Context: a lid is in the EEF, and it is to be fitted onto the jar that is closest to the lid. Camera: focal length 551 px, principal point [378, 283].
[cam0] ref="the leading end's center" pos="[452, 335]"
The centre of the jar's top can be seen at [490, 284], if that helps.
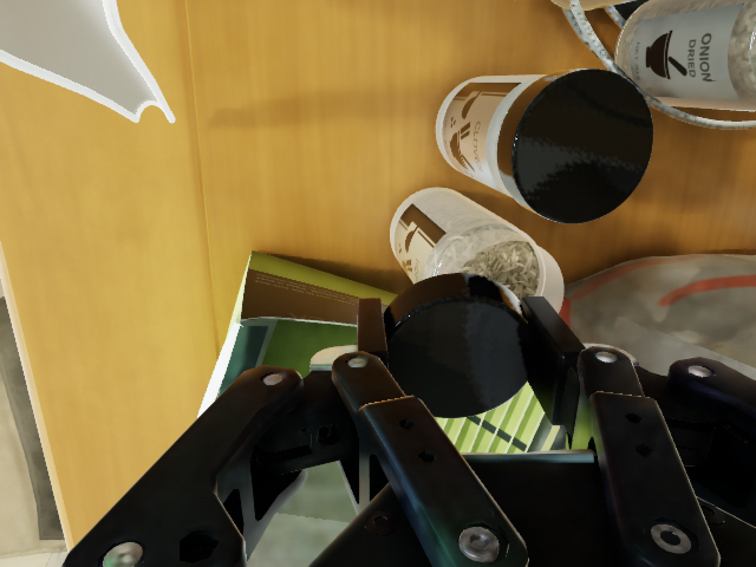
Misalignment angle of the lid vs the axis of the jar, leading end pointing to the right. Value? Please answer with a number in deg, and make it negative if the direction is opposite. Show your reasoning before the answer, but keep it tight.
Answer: Leading end at [452, 335]
10 mm back along its center line: [456, 357]
If it were straight, that would be at [462, 350]
The difference has a component of 5.2 px to the left
At about 3.36 px/mm, that's 5.2 / 3.36 = 1.5 mm
Its rear end leans asin(1.5 / 10) = 9° that way, so its leading end points to the right
Answer: 9

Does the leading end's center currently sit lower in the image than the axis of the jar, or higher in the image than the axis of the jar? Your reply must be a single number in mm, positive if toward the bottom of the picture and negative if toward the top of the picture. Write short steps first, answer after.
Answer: Leading end at [452, 335], jar at [490, 284]
Gap along the axis ≈ 24.0 mm
Pushed straight on, it lands at [430, 305]
Its miss has a component of 17.5 px toward the bottom of the picture
Scale that way ≈ 2.71 px/mm
Offset = 17.5 / 2.71 = 6.5 mm
Answer: 6.5

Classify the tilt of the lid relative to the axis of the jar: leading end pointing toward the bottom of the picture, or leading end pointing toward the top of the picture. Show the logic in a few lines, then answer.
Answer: Leading end at [452, 335]
10 mm back along its center line: [456, 357]
If it were straight, that would be at [462, 350]
The difference has a component of 6.9 px toward the bottom of the picture
At about 3.13 px/mm, that's 6.9 / 3.13 = 2.2 mm
Its rear end leans asin(2.2 / 10) = 13° that way, so its leading end points toward the top of the picture
Answer: up

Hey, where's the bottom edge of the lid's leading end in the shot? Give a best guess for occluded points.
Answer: [446, 390]

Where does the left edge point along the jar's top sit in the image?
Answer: [430, 288]

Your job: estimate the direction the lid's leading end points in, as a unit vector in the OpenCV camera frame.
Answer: [-0.02, -0.54, 0.84]

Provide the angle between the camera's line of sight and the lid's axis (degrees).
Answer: 39°

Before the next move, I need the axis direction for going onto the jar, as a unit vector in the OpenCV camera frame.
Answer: [-0.18, -0.34, 0.92]
